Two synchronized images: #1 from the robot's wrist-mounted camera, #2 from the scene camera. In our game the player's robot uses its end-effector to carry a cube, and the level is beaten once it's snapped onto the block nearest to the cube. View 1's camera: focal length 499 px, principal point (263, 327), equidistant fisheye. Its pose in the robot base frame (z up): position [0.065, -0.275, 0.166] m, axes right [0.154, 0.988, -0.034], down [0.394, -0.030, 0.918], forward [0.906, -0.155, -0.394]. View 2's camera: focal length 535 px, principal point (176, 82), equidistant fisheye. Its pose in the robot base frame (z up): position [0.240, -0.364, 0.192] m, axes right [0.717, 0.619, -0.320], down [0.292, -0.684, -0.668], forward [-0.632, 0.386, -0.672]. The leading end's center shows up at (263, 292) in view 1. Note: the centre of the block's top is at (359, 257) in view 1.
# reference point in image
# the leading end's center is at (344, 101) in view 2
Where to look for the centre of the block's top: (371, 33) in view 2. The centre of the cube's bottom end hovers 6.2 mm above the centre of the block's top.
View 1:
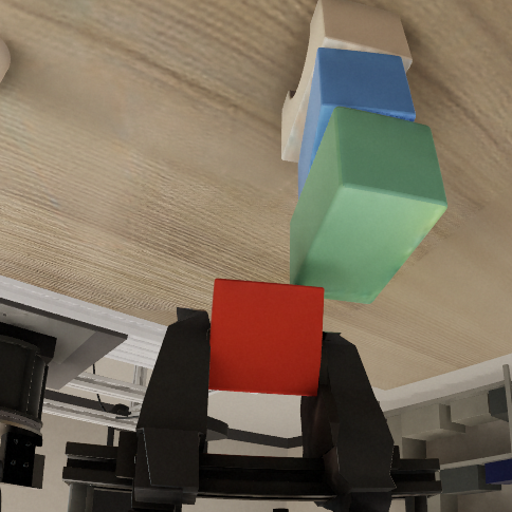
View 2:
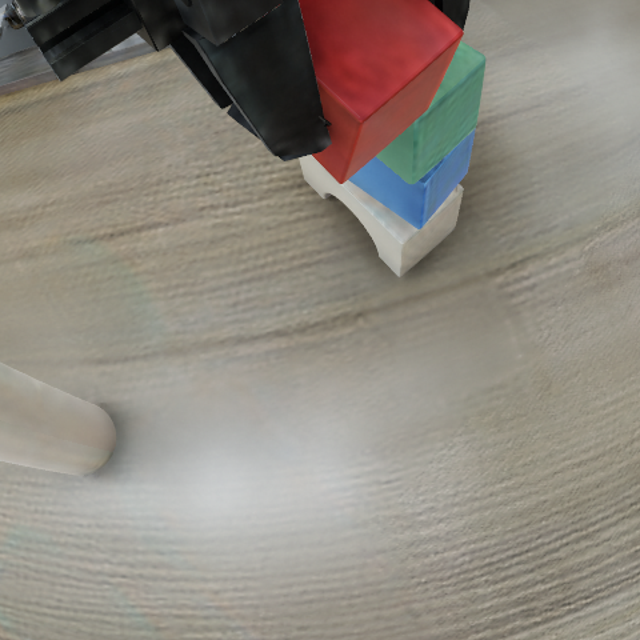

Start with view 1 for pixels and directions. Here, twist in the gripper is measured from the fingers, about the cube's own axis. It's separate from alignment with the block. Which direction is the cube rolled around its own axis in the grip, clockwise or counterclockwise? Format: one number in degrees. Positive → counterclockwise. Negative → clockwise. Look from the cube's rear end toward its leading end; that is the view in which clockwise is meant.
2
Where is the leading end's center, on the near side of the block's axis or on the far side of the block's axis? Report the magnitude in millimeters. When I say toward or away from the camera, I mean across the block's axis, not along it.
Far side, 9.1 mm
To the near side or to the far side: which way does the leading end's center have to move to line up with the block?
Near side
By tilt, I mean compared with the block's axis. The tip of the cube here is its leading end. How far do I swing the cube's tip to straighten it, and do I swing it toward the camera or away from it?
16°, away from the camera
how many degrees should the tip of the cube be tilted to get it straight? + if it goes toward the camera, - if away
-16°
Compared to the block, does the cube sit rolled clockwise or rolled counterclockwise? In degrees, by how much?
Counterclockwise, 2°
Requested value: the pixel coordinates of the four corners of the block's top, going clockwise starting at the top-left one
(340, 186), (452, 207), (371, 306), (287, 296)
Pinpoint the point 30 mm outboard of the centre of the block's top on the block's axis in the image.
(365, 357)
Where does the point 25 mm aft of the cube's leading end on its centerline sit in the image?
(258, 376)
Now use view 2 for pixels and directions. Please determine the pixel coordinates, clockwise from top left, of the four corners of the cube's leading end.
(253, 97), (343, 27), (432, 105), (342, 188)
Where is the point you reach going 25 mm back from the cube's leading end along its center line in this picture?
(358, 36)
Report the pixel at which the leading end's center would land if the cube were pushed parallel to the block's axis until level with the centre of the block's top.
(347, 118)
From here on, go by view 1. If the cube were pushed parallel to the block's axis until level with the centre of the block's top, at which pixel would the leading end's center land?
(264, 274)
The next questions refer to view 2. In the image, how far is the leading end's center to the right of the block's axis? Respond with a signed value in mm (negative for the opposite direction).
-8.6
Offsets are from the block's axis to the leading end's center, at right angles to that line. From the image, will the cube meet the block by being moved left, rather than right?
No
